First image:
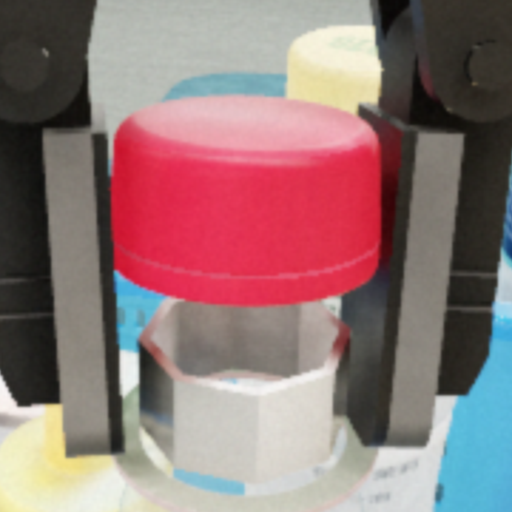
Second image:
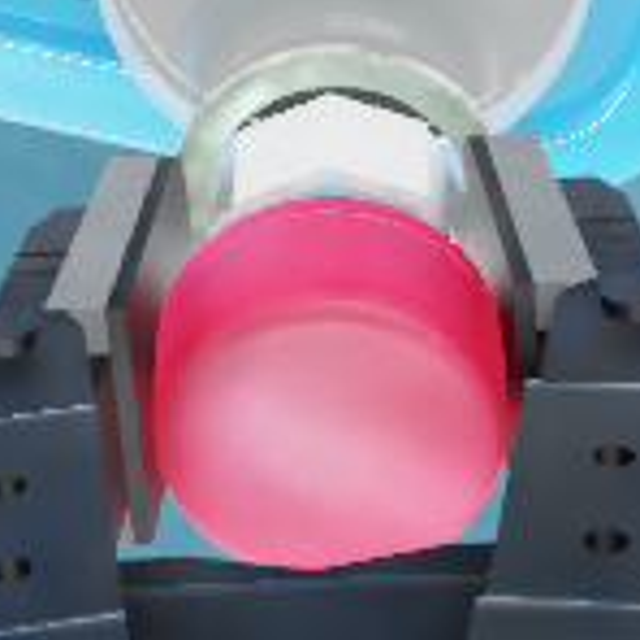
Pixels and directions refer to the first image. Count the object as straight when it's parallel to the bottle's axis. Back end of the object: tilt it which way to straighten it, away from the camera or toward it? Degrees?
Toward the camera, 8°
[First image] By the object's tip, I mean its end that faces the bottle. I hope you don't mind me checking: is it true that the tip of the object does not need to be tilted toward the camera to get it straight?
Yes
